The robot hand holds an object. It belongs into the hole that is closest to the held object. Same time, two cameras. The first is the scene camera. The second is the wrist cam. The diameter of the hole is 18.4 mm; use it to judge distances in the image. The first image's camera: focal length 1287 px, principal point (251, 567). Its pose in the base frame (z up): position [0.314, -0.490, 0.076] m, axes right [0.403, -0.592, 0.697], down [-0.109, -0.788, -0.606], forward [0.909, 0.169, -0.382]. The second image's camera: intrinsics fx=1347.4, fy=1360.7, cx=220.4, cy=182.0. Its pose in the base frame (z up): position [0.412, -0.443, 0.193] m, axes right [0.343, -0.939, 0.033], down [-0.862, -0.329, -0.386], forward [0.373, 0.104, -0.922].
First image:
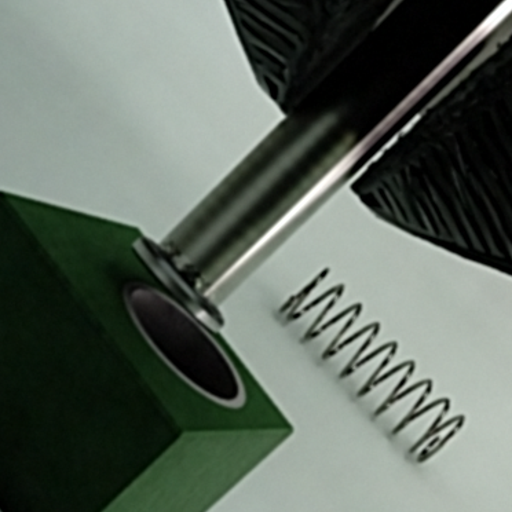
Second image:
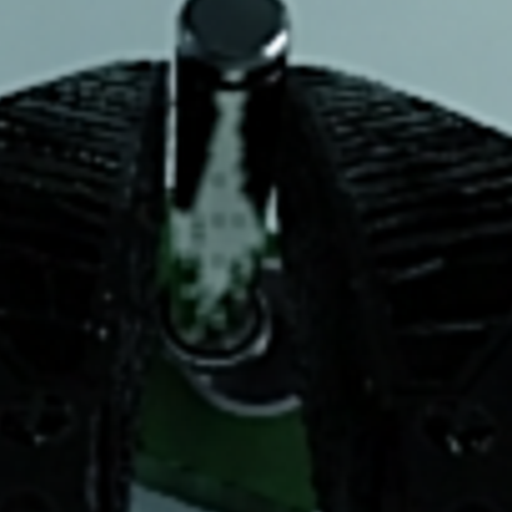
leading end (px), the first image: (172, 290)
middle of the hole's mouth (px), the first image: (186, 344)
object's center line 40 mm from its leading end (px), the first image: (411, 56)
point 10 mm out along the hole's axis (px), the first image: (240, 290)
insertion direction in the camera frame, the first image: [-0.70, 0.61, 0.38]
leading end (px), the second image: (211, 323)
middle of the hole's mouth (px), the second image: (256, 334)
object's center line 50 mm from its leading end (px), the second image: (231, 68)
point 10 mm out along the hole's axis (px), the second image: (261, 311)
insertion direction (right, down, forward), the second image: [-0.03, 0.39, 0.92]
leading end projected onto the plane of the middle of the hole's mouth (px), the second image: (211, 331)
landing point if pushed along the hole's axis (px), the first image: (154, 310)

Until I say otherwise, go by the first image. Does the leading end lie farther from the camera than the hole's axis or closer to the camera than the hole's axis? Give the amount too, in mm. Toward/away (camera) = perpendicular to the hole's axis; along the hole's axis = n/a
farther, 1 mm

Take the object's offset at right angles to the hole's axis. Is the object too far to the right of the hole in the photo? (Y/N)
N

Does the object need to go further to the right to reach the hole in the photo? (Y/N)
Y

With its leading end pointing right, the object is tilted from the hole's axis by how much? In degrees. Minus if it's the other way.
-1

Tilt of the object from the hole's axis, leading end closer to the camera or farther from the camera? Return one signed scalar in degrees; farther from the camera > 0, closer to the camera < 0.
-12

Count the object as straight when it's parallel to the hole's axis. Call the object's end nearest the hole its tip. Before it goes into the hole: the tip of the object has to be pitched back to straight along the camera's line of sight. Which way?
Away from the lens

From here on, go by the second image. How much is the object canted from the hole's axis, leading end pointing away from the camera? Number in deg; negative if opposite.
-12
